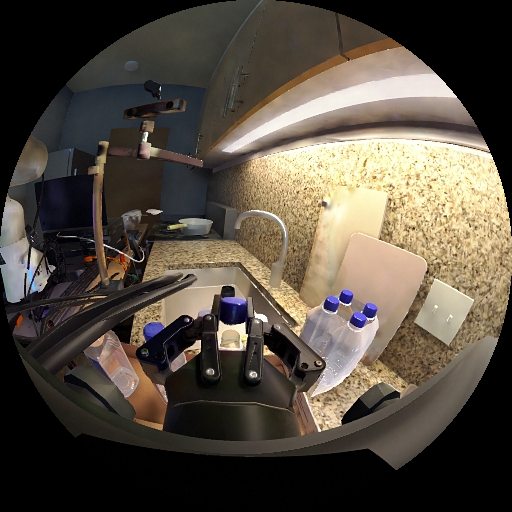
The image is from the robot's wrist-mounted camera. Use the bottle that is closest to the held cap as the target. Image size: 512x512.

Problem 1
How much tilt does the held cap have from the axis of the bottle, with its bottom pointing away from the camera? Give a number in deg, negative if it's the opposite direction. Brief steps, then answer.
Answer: Bottom at [232, 319]
20 mm back along its center line: [233, 301]
If it were straight, that would be at [233, 304]
The difference has a component of 3.7 px further from the camera
At about 0.55 px/mm, that's 3.7 / 0.55 = 6.7 mm
Its upper end leans asin(6.7 / 20) = 20° that way, so its bottom points nearer to the camera
So: -20
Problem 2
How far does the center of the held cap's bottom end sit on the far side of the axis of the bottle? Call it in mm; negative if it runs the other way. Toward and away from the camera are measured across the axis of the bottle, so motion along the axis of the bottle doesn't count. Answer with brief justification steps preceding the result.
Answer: Bottom at [232, 319], bottle at [230, 335]
Gap along the axis ≈ 37.1 mm
Pushed straight on, it lands at [230, 342]
Its miss has a component of 6.6 px nearer to the camera
Scale that way ≈ 0.58 px/mm
Offset = 6.6 / 0.58 = 11.4 mm
So: -11.4
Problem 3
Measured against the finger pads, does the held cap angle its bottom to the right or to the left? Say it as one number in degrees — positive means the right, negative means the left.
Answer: -1
